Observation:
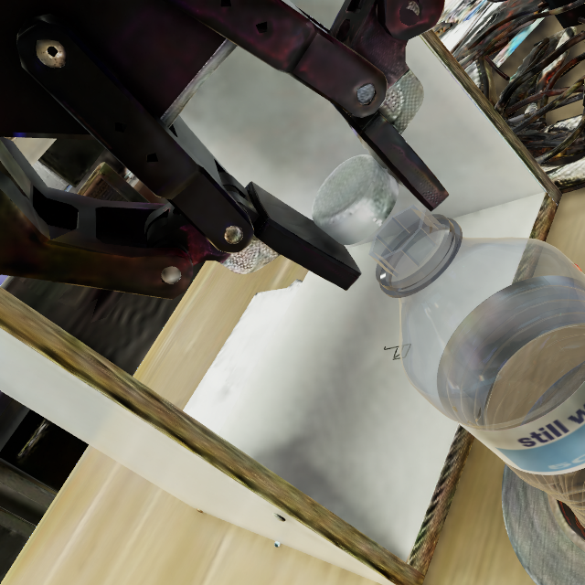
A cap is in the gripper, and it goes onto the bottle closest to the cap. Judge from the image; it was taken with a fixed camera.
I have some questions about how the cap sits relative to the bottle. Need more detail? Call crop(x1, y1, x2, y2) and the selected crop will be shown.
crop(290, 150, 440, 300)
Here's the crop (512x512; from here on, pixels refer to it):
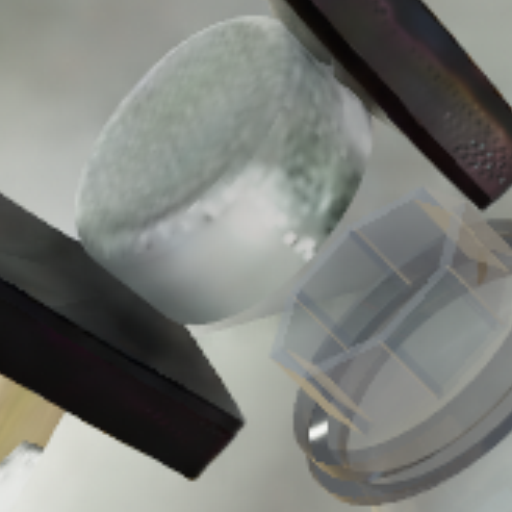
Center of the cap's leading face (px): (257, 202)
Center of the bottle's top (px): (366, 279)
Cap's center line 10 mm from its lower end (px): (179, 136)
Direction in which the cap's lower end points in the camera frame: [0.72, 0.50, 0.48]
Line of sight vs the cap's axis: 61°
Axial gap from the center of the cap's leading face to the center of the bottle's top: 8.3 mm
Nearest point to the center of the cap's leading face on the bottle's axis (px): (303, 216)
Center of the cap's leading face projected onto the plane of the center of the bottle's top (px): (317, 263)
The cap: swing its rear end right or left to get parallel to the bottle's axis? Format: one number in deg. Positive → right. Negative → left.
4
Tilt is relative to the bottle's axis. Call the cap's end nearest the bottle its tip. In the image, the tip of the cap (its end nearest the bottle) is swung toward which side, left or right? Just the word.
right
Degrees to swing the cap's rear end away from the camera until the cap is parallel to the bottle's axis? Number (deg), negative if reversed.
7
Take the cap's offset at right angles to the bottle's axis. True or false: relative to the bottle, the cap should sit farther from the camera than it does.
False
